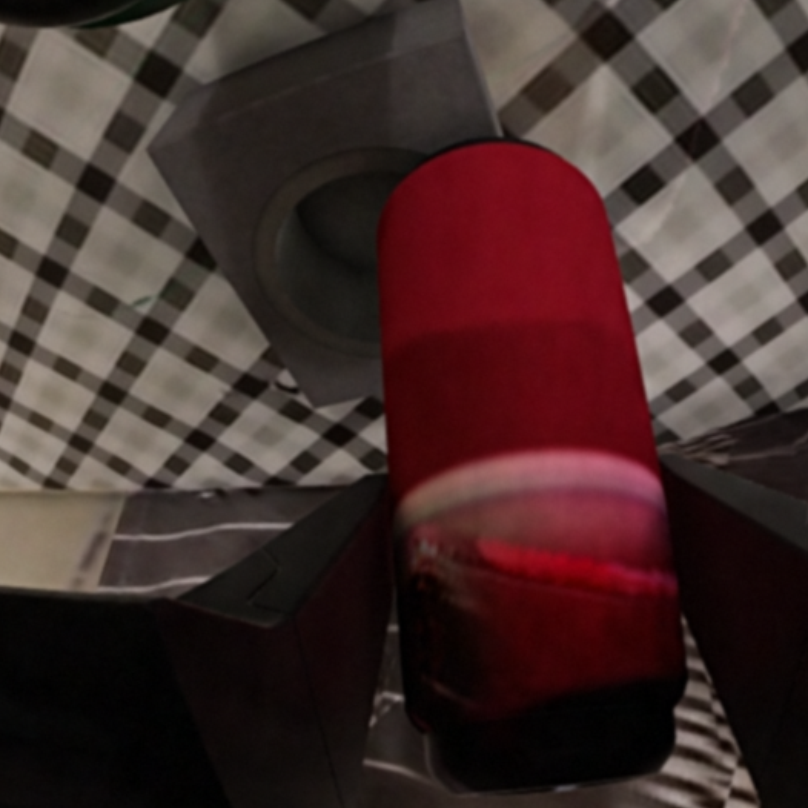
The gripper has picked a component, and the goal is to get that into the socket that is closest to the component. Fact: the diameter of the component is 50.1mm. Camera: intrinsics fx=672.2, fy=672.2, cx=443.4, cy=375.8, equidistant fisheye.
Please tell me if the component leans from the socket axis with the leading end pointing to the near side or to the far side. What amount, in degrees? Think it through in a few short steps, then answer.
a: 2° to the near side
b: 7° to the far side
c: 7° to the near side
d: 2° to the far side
Leading end at x=490, y=217
50 mm back along its center line: x=514, y=400
If it were straight, that would be at x=512, y=378
The difference has a component of 23.7 px to the far side
At about 3.98 px/mm, that's 23.7 / 3.98 = 6.0 mm
Its tail end leans asin(6.0 / 50) = 7° that way, so its leading end points to the near side
=> c

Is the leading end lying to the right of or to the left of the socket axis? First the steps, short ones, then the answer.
Leading end at x=490, y=217, socket at x=381, y=265
Gap along the axis ≈ 3.1 mm
Pushed straight in, it lands at x=489, y=210
Its miss has a component of 109.0 px right
Scale that way ≈ 4.28 px/mm
Offset = 109.0 / 4.28 = 25.5 mm
=> right

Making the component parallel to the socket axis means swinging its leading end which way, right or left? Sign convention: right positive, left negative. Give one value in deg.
1

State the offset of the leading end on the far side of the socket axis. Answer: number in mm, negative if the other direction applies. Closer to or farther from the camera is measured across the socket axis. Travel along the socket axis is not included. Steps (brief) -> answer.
Leading end at x=490, y=217, socket at x=381, y=265
Gap along the axis ≈ 3.1 mm
Pushed straight in, it lands at x=489, y=210
Its miss has a component of 52.4 px to the near side
Scale that way ≈ 3.52 px/mm
Offset = 52.4 / 3.52 = 14.9 mm
=> -14.9

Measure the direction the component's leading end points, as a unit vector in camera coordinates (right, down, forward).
[-0.04, -0.80, 0.60]

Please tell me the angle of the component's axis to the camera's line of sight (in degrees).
40°

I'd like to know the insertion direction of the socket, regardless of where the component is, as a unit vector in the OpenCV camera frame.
[-0.02, -0.72, 0.70]

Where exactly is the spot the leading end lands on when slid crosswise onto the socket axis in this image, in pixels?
x=380, y=272
